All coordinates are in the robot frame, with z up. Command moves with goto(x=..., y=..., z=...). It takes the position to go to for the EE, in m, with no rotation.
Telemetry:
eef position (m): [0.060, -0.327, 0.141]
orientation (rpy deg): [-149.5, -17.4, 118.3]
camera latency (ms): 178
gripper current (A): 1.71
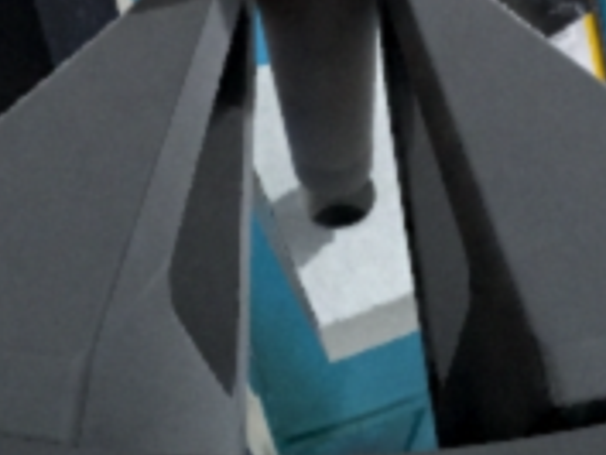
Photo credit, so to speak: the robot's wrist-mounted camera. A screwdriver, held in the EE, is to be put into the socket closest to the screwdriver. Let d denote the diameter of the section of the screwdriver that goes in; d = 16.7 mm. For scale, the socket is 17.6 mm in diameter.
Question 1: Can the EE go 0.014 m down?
goto(x=0.060, y=-0.327, z=0.127)
